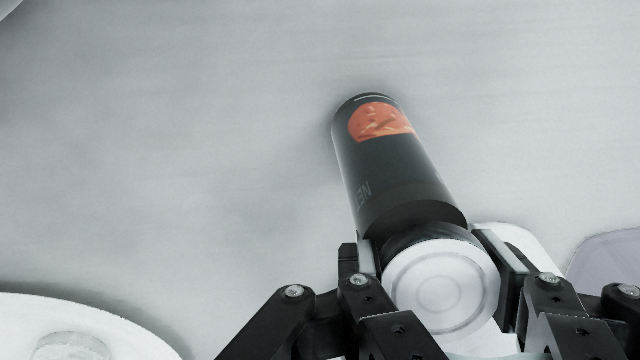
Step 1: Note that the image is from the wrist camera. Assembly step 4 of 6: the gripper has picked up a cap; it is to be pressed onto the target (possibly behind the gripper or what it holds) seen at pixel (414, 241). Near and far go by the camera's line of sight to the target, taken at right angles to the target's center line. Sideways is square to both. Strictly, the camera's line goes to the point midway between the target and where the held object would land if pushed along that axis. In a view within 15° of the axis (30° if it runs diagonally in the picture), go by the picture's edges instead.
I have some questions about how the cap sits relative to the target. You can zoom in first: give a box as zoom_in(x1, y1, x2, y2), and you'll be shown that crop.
zoom_in(310, 150, 510, 350)
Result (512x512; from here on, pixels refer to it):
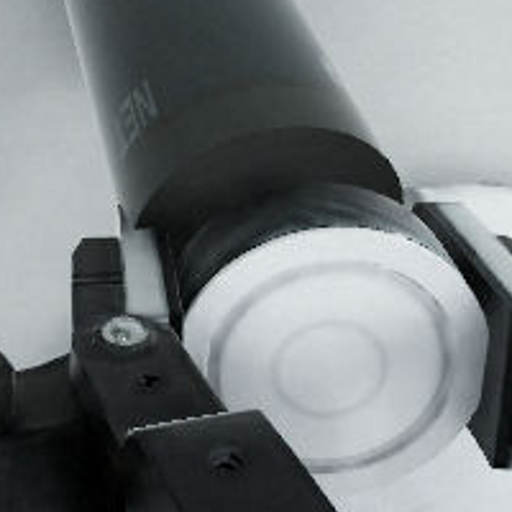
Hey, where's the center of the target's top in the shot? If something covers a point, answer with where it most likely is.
[267, 234]
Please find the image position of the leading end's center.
[307, 314]
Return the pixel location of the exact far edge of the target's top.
[301, 315]
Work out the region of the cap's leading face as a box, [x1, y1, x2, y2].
[161, 182, 455, 434]
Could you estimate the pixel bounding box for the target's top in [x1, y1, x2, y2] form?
[130, 125, 403, 327]
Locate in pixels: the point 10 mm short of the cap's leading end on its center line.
[324, 357]
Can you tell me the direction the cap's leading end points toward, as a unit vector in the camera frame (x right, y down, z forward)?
[0.02, -0.34, 0.94]
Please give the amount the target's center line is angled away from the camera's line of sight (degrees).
49
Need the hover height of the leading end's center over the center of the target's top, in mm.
12.1
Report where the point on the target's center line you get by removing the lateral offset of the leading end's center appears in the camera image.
[293, 297]
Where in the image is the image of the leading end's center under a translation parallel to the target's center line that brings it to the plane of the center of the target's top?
[280, 251]
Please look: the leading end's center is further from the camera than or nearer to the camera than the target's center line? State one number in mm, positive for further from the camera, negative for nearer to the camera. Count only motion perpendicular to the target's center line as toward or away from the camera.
4.4
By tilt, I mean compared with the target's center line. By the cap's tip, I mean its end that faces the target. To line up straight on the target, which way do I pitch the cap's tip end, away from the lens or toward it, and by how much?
Toward the lens, 18°
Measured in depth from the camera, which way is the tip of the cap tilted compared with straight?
Away from the camera
